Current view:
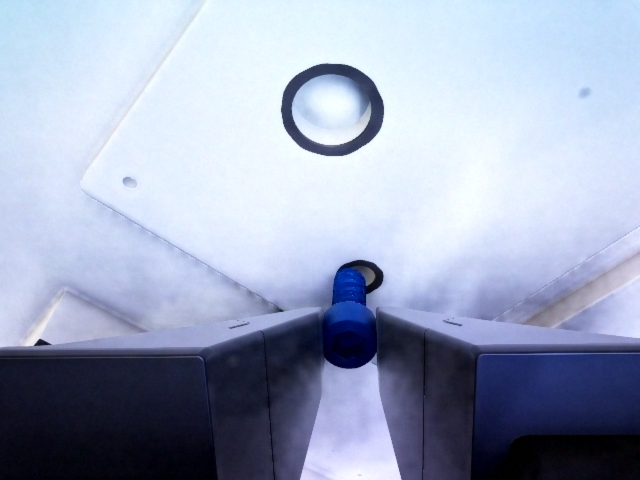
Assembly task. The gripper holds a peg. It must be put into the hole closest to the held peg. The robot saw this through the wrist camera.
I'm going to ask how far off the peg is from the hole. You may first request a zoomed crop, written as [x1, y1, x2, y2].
[260, 170, 460, 370]
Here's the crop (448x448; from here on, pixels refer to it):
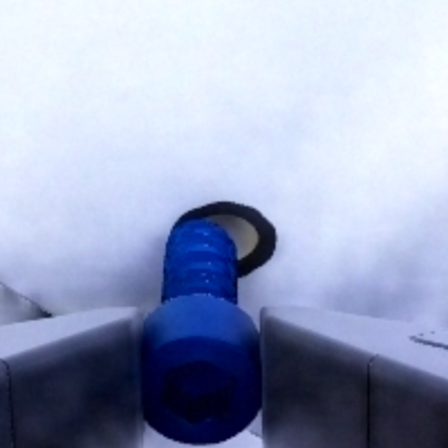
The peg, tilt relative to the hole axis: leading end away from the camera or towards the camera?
Away
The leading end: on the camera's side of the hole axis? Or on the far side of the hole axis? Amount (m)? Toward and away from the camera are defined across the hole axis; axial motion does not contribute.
Camera's side, 0.002 m
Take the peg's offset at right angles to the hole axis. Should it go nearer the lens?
No
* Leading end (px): (200, 250)
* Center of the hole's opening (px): (221, 241)
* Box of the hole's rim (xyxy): [184, 214, 258, 268]
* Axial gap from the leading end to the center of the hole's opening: 0.004 m
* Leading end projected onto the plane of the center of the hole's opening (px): (200, 227)
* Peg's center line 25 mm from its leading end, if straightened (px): (202, 421)
